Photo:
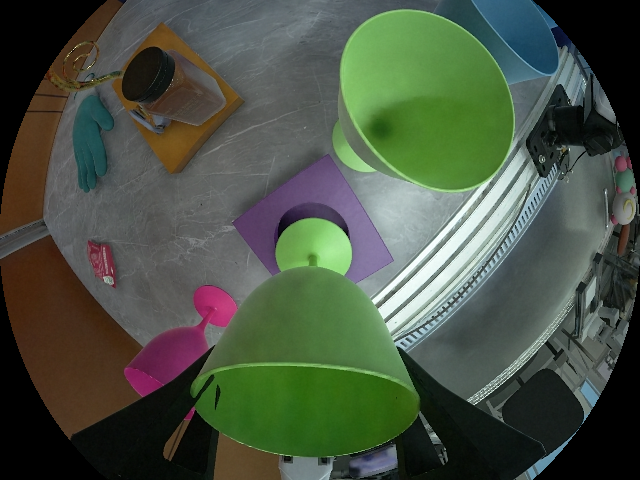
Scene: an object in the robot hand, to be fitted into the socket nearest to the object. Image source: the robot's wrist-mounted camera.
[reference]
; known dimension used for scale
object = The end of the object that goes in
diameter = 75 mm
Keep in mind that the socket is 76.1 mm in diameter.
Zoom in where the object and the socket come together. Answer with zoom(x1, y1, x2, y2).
zoom(110, 120, 460, 470)
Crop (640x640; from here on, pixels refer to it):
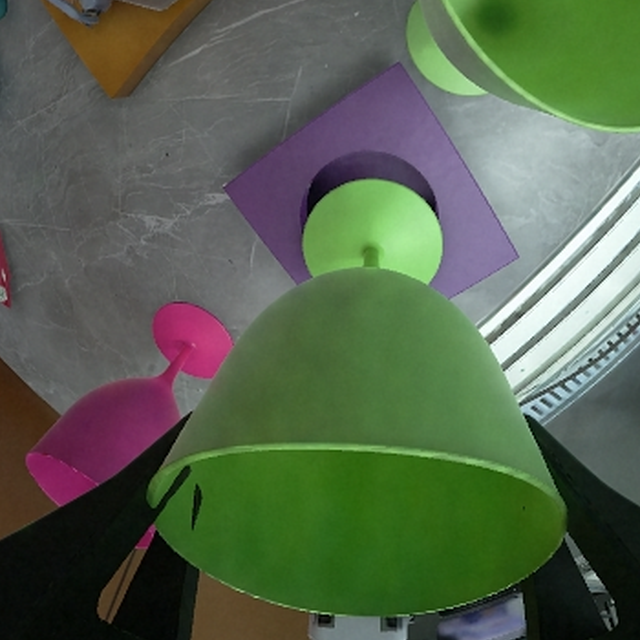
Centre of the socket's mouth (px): [368, 220]
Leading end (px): [372, 247]
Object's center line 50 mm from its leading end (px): [369, 292]
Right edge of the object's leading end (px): [441, 254]
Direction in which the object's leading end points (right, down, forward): [0.00, -0.32, 0.95]
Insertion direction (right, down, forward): [0.01, -0.31, 0.95]
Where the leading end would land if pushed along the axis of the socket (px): [372, 241]
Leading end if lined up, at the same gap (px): [368, 225]

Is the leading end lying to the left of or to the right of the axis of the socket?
Right

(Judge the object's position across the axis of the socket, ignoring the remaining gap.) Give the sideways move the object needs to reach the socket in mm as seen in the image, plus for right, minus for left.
-3.6 mm

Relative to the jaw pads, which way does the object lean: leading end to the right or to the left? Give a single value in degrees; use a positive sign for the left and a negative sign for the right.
-1

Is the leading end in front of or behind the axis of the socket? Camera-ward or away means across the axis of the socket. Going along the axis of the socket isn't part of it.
Behind

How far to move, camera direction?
12.0 mm toward the camera.
